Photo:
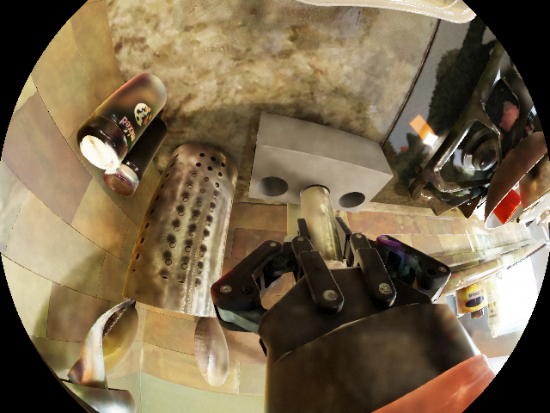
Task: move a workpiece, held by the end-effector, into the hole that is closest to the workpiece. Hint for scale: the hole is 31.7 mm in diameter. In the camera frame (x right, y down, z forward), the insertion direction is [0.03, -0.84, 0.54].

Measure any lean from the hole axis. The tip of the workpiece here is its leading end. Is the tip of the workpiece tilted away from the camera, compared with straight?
Yes

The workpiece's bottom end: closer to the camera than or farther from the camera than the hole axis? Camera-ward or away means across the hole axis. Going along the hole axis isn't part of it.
closer

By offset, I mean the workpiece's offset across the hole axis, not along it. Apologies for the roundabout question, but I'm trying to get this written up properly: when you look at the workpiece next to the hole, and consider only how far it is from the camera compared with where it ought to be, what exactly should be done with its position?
Move it farther from the camera
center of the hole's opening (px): [315, 194]
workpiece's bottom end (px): [315, 197]
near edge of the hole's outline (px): [314, 184]
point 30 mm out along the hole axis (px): [317, 219]
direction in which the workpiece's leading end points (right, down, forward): [0.03, -0.72, 0.69]
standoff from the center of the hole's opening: 7.0 mm
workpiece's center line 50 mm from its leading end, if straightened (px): [319, 243]
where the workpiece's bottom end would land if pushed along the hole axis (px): [314, 191]
